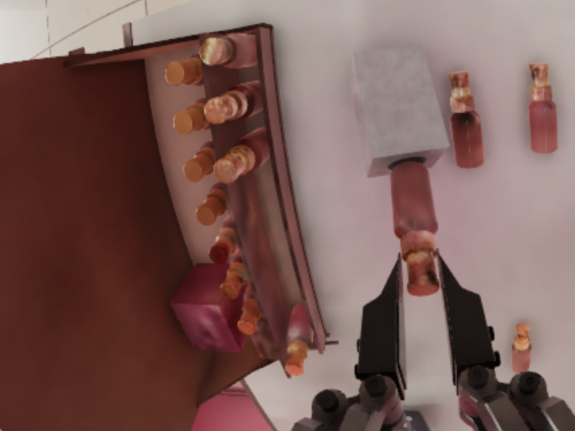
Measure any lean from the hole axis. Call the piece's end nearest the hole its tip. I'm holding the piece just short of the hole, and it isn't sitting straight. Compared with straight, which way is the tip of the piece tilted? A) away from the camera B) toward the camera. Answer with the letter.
A
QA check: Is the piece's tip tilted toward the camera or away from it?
The tip is tilted 26.7° away from the camera.
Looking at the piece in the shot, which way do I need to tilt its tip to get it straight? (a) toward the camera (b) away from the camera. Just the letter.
a
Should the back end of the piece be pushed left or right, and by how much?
Right, 4.1°
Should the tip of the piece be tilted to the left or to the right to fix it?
The tip should be tilted to the left.
